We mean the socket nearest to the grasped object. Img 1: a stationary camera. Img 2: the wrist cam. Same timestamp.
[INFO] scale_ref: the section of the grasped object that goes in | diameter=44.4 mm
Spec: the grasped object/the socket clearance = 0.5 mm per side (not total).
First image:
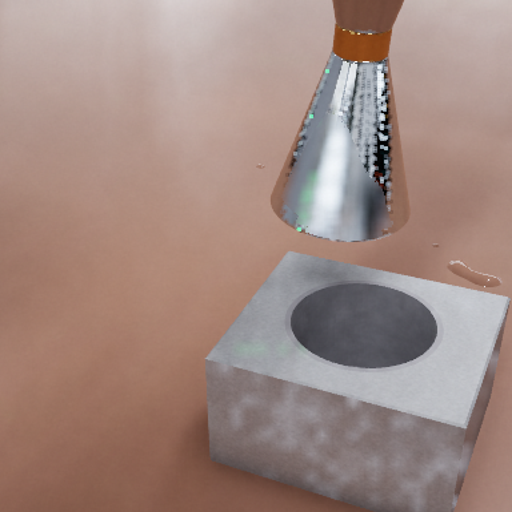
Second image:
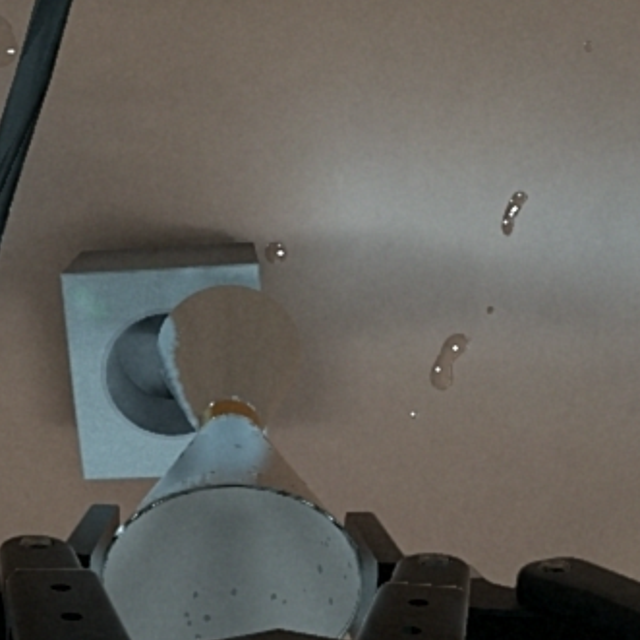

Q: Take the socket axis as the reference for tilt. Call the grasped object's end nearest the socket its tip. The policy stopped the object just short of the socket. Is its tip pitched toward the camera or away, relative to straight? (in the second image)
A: Its tip is pitched toward the camera.
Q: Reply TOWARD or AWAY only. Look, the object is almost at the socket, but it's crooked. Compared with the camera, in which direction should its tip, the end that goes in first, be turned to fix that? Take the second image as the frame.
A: AWAY
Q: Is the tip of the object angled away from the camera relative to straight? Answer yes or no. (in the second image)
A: no
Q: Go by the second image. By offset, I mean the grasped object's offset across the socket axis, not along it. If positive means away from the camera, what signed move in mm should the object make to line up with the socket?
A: +18.8 mm
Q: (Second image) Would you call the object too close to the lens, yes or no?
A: Yes
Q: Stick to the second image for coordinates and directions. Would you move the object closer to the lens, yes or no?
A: No
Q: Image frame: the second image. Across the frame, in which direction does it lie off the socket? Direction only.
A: right
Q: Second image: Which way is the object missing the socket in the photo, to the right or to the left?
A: It's missing it to the right.
